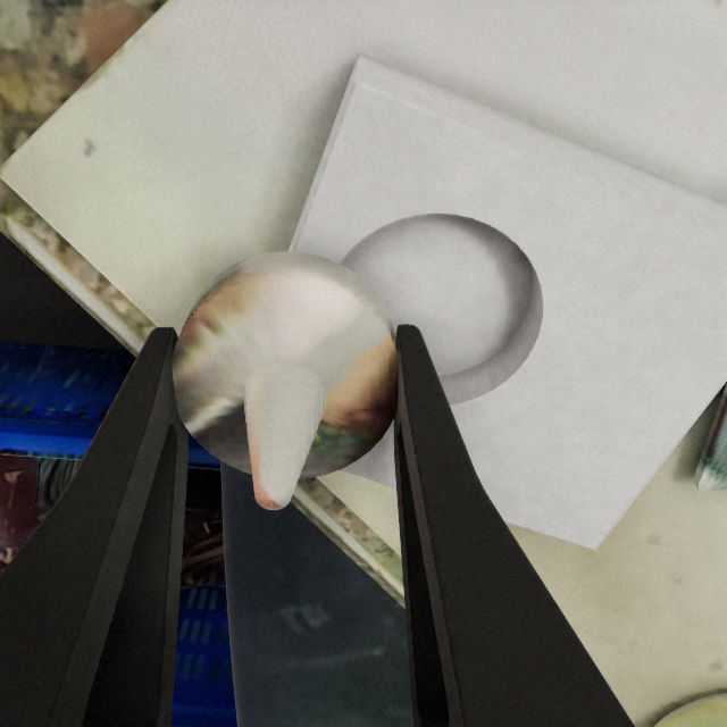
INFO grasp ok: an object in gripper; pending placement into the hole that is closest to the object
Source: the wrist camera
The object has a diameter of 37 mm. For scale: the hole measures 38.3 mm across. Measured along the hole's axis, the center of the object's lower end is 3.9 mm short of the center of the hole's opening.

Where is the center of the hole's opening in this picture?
[432, 317]

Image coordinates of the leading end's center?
[291, 350]

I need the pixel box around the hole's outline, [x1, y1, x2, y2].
[324, 213, 543, 406]

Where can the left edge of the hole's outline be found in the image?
[324, 310]

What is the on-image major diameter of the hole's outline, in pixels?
219

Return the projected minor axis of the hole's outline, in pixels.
192

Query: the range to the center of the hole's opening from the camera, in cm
13.3 cm

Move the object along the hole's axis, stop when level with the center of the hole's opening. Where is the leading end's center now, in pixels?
[293, 339]

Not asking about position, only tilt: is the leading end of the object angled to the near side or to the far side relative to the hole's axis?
far side

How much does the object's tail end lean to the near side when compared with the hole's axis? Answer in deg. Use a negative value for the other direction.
4

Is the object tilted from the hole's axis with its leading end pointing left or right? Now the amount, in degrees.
3° left

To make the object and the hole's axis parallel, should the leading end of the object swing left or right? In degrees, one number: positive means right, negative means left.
3

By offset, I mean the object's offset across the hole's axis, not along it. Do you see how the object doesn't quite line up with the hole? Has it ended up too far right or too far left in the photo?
It's ended up too far left.

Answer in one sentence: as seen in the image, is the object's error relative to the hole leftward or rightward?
Its error is leftward.

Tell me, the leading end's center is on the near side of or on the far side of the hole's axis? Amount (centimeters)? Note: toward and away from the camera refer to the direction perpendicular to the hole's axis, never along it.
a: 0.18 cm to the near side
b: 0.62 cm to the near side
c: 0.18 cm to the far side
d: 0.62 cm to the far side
d

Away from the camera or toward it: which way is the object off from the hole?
away
